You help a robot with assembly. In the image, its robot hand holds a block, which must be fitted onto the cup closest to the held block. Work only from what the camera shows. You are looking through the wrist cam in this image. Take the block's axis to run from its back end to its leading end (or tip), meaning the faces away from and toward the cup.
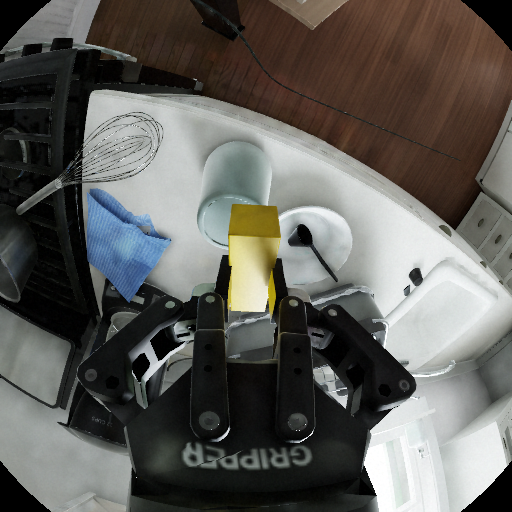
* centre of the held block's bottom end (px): (250, 251)
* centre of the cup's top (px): (230, 223)
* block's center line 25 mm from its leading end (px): (250, 280)
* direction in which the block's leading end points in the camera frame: [-0.01, -0.75, 0.66]
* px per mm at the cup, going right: 1.2
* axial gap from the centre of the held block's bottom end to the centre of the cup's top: 32 mm
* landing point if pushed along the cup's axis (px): (250, 227)
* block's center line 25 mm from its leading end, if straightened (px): (250, 275)
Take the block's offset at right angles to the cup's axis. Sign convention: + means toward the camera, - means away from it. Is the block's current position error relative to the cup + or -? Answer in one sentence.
The error is -.
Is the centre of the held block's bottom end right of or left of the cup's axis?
right
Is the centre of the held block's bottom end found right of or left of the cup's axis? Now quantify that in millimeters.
right, 16 mm
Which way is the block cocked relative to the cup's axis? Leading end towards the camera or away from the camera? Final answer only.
towards
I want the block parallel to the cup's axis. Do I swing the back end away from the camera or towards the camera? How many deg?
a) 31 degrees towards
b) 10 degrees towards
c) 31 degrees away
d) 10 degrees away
b
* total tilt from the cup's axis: 10 degrees
